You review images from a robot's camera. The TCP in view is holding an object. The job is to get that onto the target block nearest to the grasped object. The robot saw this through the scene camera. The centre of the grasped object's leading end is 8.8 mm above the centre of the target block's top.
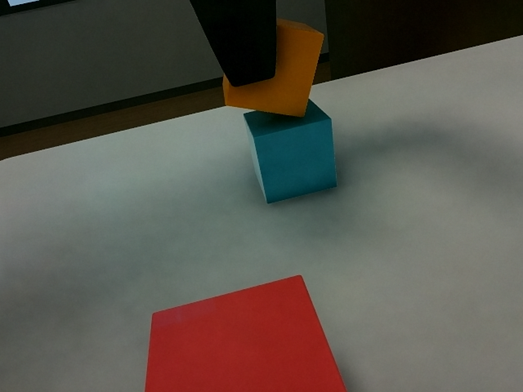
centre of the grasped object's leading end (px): (260, 100)
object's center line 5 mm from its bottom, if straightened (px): (258, 91)
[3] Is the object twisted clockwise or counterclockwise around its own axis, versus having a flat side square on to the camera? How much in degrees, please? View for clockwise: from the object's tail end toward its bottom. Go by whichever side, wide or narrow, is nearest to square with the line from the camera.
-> counterclockwise, 10°
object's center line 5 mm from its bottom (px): (262, 91)
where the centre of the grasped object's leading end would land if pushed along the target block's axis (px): (263, 115)
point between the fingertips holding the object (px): (255, 69)
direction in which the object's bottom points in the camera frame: [-0.19, 0.85, 0.48]
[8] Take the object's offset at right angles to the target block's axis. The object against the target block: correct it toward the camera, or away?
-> toward the camera
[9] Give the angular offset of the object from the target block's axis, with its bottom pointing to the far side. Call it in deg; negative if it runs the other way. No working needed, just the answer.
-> -1
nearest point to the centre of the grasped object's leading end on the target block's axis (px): (281, 99)
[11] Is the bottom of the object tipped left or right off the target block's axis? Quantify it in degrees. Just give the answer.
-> left, 21°
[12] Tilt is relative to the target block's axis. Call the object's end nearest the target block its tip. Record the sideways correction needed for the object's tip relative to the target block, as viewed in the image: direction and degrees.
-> Right, 21°
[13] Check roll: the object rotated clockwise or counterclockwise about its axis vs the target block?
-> clockwise
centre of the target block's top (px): (283, 115)
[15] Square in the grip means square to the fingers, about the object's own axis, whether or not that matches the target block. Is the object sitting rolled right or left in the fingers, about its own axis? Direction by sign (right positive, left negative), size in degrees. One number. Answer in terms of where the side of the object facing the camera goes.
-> 3
